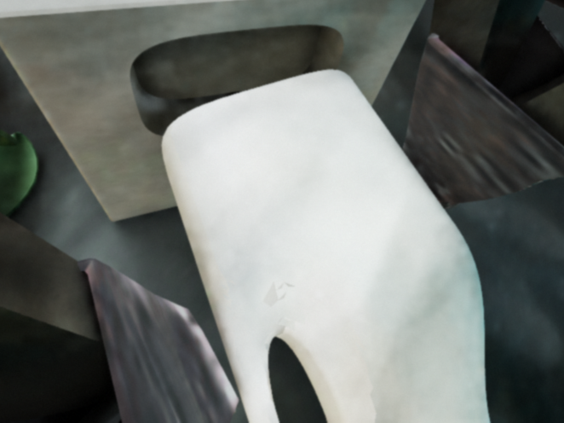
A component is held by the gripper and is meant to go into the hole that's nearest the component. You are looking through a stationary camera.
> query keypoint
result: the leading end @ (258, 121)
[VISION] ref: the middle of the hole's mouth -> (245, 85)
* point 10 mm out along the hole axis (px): (257, 123)
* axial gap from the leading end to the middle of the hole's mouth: 6 mm
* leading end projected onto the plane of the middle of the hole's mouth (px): (251, 99)
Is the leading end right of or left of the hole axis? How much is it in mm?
0 mm
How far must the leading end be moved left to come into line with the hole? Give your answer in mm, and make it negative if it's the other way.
0
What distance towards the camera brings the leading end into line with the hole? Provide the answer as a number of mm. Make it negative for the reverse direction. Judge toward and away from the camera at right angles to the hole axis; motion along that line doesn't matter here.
5
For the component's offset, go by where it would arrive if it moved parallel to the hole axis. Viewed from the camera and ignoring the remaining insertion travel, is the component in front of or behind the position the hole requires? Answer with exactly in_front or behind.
behind
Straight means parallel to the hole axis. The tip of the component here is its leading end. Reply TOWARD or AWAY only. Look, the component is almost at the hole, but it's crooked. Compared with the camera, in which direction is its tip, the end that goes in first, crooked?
TOWARD
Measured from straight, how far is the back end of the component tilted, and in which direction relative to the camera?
5°, away from the camera
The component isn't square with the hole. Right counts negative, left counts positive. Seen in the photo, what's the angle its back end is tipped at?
-8°
